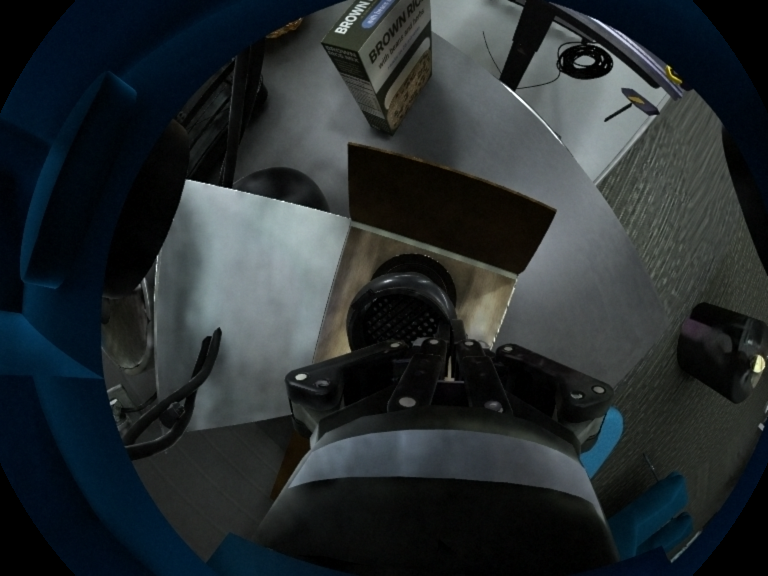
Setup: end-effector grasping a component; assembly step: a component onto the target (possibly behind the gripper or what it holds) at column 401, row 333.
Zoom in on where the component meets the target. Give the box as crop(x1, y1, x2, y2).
crop(310, 210, 530, 430)
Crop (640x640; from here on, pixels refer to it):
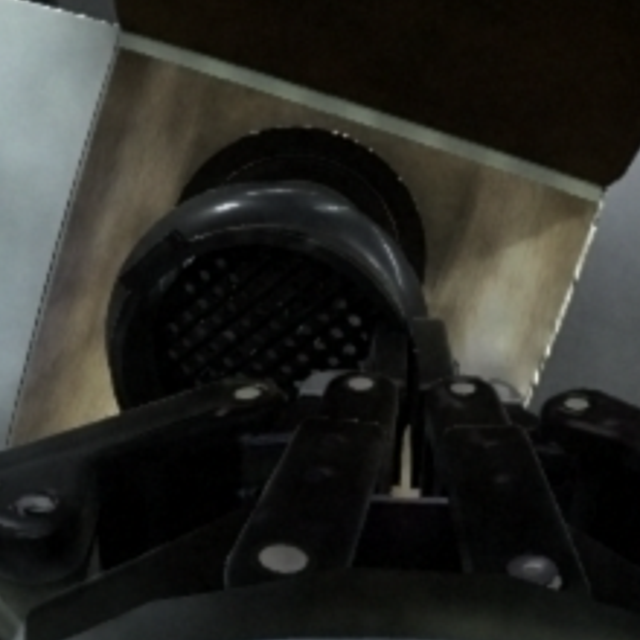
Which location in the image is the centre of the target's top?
[265, 357]
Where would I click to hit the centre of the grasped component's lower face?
[275, 350]
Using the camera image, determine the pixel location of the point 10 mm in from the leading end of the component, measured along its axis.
[262, 368]
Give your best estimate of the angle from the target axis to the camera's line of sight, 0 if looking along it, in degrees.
19
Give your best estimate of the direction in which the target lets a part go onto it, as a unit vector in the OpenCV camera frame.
[0.15, -0.16, 0.98]
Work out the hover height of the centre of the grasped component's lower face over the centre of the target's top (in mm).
11.9
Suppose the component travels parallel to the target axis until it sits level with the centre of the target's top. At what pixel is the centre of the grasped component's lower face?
[279, 335]
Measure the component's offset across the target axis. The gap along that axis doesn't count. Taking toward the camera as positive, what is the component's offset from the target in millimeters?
6.5 mm
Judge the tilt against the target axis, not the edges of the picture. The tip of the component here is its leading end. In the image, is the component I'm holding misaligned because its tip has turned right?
Yes
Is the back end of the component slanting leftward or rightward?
It slants leftward.
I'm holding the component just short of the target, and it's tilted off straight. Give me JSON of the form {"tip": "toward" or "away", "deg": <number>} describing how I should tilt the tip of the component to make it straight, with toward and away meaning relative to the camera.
{"tip": "away", "deg": 10}
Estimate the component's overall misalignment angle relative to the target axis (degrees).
14
